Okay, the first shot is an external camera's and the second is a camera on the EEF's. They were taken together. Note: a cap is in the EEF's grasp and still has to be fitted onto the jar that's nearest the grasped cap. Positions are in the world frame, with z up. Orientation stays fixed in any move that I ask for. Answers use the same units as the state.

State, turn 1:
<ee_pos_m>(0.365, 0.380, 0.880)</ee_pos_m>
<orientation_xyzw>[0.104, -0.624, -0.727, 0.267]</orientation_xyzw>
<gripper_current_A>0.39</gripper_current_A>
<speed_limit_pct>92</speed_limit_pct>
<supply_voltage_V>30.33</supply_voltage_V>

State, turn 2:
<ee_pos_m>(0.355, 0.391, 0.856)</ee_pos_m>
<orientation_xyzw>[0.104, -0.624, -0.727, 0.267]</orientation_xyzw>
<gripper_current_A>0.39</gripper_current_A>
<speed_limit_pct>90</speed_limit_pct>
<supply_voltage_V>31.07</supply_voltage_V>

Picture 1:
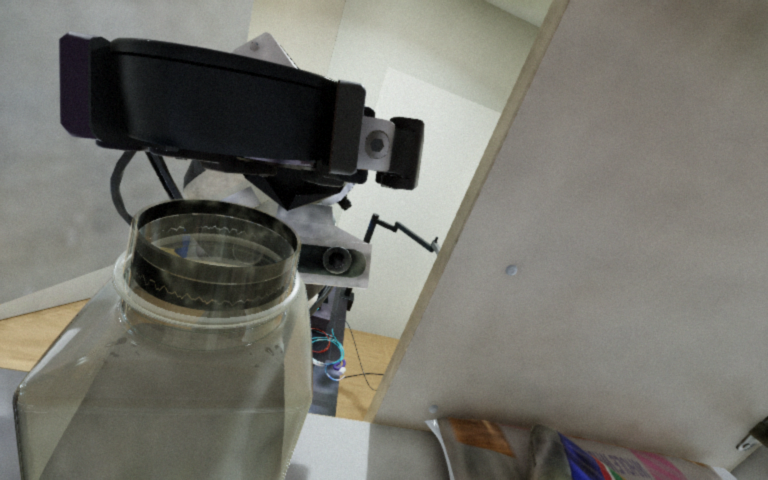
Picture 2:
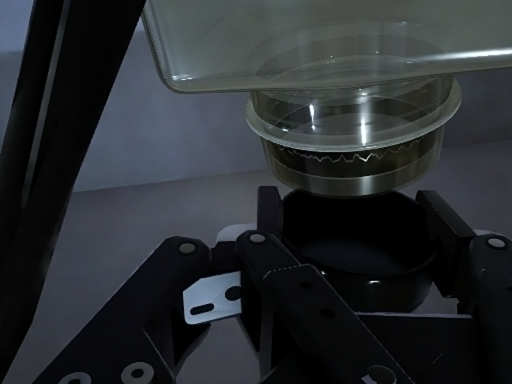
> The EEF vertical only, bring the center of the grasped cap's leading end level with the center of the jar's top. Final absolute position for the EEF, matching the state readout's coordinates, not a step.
(0.355, 0.391, 0.827)
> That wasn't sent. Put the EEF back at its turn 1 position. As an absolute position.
(0.365, 0.380, 0.880)
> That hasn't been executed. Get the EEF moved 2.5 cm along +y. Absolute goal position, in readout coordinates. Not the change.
(0.355, 0.416, 0.856)
